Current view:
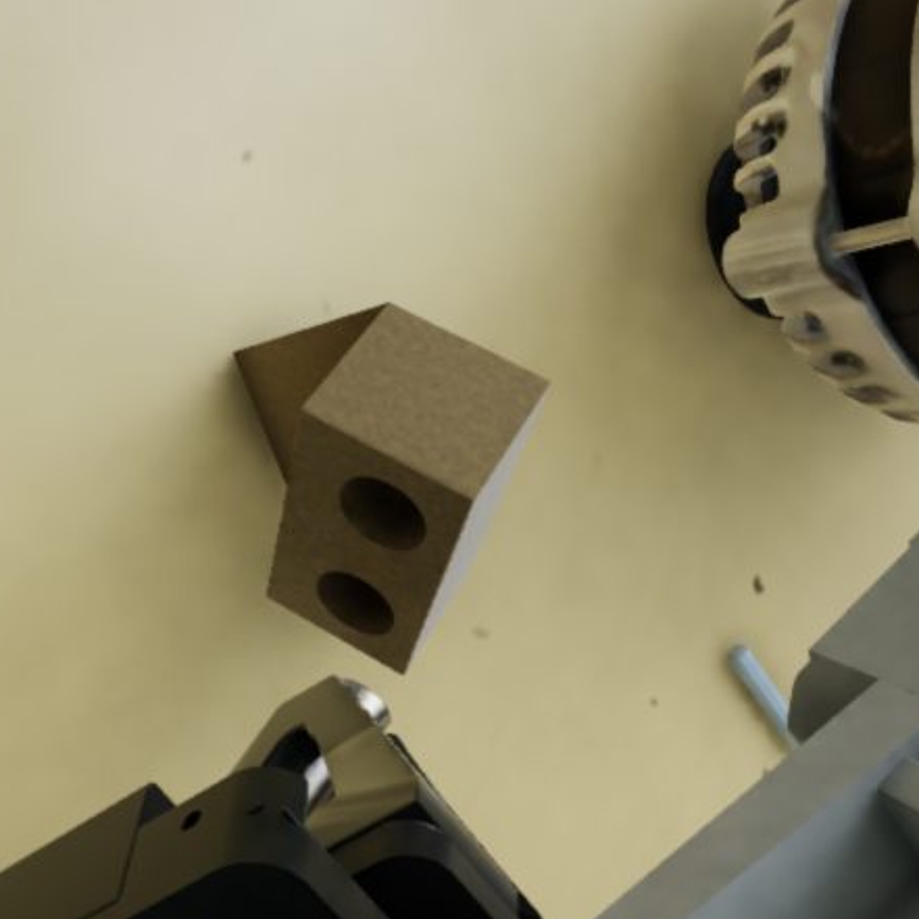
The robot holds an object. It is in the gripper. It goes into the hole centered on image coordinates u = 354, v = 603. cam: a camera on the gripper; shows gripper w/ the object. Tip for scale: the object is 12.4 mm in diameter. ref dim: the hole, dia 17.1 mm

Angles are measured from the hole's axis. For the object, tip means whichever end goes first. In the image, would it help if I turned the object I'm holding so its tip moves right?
No

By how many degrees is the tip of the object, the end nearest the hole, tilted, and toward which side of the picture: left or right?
4° to the right

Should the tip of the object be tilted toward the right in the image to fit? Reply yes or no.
no

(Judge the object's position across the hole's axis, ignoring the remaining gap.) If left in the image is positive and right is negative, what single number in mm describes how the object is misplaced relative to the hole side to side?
-11 mm

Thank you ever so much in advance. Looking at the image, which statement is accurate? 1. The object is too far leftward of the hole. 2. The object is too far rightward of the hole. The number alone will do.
2

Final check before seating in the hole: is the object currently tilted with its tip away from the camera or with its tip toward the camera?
It is tilted with its tip 8° toward the camera.

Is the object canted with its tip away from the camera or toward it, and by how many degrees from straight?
Tip toward the camera, 8°

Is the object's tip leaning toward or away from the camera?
It's leaning toward the camera.
